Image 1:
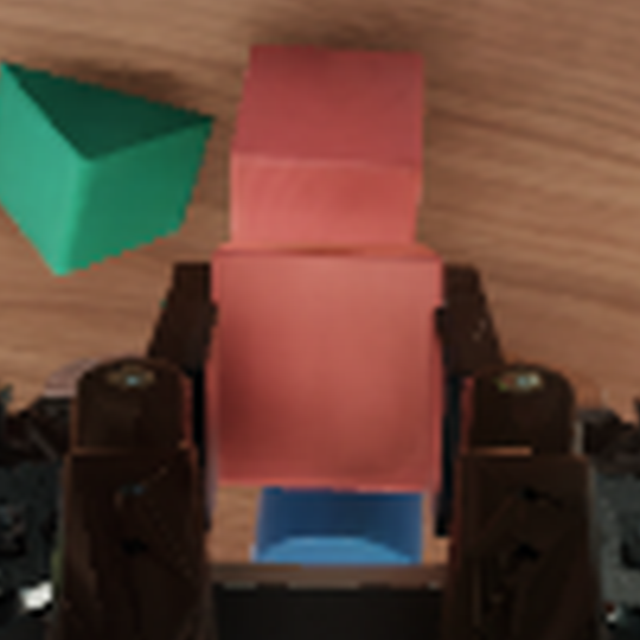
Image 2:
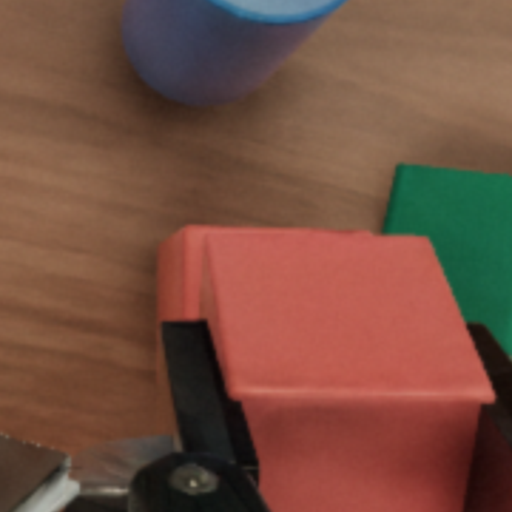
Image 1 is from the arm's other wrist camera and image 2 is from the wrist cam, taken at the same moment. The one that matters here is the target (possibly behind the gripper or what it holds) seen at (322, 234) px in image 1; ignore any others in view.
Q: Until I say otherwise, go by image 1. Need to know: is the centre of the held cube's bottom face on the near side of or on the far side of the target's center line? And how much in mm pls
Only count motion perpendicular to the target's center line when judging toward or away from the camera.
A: 0 mm
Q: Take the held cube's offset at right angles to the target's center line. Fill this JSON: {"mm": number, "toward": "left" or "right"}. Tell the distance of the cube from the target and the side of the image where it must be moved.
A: {"mm": 2, "toward": "left"}
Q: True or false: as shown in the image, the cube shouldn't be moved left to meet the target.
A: False
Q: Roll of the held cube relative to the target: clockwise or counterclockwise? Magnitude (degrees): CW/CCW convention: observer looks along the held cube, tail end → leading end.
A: Counterclockwise, 1°
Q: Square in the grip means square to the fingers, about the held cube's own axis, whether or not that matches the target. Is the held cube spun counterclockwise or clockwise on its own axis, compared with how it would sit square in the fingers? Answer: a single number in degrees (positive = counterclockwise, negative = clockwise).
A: -1
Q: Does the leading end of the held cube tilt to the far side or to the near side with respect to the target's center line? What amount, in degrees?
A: Far side, 41°
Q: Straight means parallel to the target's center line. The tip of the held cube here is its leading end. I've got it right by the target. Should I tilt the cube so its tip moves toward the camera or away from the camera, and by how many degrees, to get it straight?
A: Tip toward the camera, 41°
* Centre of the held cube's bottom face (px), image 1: (324, 343)
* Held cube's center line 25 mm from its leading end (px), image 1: (326, 370)
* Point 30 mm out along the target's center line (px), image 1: (307, 380)
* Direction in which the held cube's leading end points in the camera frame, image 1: [0.06, -0.03, 1.00]
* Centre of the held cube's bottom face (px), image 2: (305, 324)
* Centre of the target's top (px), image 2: (280, 326)
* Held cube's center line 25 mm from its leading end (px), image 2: (340, 464)
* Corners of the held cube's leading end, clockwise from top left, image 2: (203, 228), (429, 232), (399, 412), (189, 408)
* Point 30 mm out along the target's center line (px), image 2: (332, 320)
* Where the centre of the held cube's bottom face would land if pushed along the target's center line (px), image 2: (268, 328)
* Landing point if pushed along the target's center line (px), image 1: (334, 233)
